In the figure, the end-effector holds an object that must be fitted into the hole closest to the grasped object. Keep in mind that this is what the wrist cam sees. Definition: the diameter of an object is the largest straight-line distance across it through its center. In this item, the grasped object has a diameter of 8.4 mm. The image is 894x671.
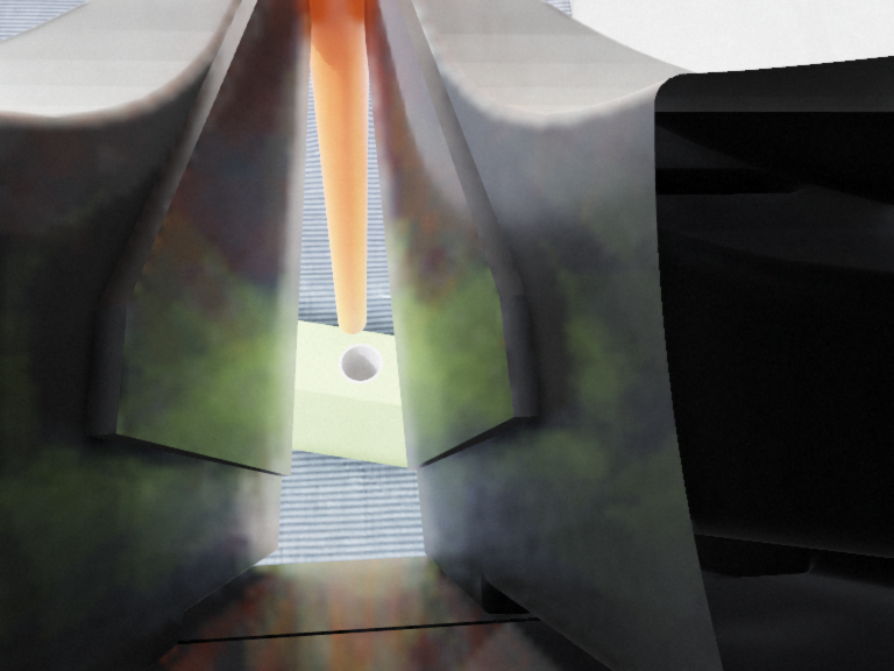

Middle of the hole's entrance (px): [360, 363]
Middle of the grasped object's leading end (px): [352, 321]
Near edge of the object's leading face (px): [353, 334]
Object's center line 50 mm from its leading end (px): [349, 265]
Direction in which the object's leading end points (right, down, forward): [-0.10, 0.26, 0.96]
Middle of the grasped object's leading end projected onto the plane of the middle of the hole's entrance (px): [355, 356]
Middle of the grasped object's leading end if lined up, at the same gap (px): [358, 328]

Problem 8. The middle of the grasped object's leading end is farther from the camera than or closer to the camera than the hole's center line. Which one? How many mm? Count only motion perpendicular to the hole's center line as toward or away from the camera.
Farther, 3 mm

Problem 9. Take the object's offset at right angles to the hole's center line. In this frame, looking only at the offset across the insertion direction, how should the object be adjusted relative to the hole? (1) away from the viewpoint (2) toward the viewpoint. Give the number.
2

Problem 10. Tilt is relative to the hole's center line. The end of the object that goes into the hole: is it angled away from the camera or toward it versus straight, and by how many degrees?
Away from the camera, 13°

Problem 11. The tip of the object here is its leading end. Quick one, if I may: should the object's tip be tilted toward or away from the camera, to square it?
Toward

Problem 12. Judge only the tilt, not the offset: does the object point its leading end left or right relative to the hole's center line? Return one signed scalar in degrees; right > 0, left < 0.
-1
